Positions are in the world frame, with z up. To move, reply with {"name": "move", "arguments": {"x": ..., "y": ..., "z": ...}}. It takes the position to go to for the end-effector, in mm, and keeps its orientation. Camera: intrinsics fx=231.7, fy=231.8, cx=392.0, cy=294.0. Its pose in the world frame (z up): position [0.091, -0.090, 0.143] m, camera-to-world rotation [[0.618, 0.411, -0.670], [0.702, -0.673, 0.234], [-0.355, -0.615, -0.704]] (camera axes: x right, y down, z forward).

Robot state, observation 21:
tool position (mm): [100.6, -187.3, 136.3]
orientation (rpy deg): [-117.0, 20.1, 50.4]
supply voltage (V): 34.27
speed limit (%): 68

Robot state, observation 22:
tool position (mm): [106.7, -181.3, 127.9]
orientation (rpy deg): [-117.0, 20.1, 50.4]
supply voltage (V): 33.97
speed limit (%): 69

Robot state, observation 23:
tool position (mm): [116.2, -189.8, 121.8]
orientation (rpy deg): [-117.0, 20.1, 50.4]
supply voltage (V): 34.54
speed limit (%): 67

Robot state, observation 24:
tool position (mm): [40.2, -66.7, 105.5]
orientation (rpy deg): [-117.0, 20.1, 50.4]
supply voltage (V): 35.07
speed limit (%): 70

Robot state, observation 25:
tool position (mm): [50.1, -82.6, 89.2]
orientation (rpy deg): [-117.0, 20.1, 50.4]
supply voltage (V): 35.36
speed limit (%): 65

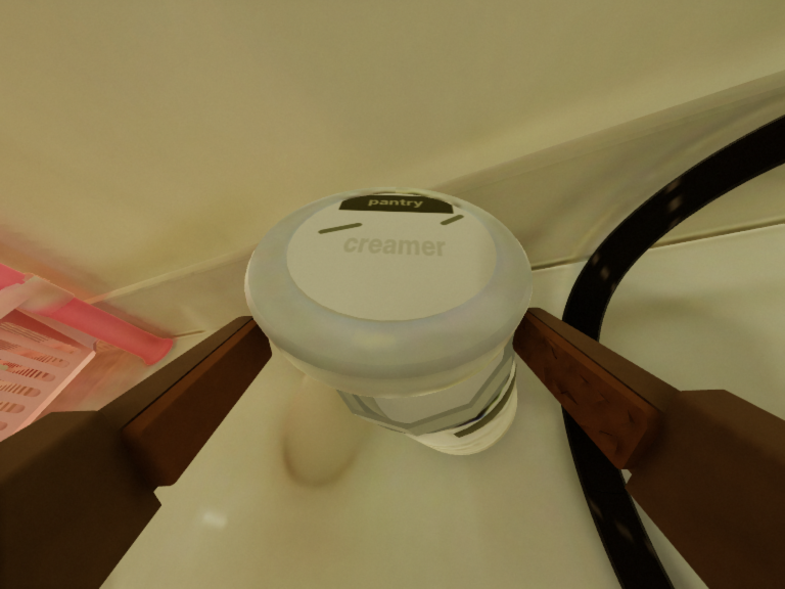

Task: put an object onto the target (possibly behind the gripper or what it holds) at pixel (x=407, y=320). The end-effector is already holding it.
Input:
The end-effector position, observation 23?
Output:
[116.2, -189.8, 121.8]
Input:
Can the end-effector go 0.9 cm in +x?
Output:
{"name": "move", "arguments": {"x": 59.1, "y": -82.6, "z": 89.2}}
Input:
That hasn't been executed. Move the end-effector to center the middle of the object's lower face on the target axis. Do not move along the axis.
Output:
{"name": "move", "arguments": {"x": 54.2, "y": -86.9, "z": 89.2}}
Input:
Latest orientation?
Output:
[-117.0, 20.1, 50.4]
